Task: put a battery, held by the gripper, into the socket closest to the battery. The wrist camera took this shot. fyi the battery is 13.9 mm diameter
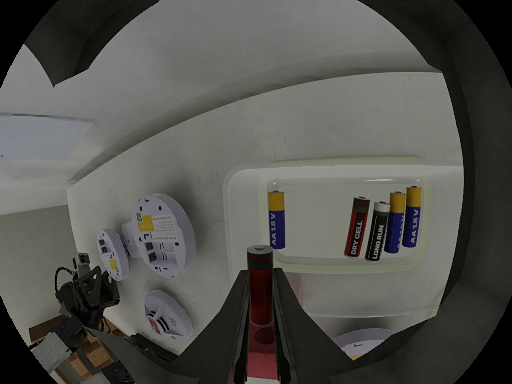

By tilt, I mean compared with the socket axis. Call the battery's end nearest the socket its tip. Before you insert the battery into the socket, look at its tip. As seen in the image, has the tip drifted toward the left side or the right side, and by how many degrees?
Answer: The left side, 7.8 degrees
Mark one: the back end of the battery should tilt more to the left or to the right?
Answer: left
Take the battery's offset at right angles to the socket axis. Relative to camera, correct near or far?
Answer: Near
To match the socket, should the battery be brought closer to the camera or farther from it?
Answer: Closer
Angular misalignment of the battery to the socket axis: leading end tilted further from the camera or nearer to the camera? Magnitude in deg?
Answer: 2.3 degrees further
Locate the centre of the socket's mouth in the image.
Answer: [267, 335]
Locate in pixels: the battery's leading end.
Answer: [261, 319]
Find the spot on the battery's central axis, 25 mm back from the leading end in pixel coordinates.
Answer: [260, 287]
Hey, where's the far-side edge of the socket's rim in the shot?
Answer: [265, 327]
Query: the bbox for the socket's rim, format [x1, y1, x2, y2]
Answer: [254, 327, 280, 344]
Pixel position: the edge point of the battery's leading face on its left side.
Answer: [250, 320]
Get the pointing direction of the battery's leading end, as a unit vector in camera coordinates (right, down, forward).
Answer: [0.03, 1.00, 0.06]
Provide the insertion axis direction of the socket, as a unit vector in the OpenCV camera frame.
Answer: [0.17, 0.99, 0.03]
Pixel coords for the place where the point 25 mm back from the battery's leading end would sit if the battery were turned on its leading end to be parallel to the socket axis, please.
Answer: [254, 287]
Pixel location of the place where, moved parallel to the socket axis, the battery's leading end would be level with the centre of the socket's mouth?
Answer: [264, 332]
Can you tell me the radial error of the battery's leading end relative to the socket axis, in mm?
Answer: 3.7
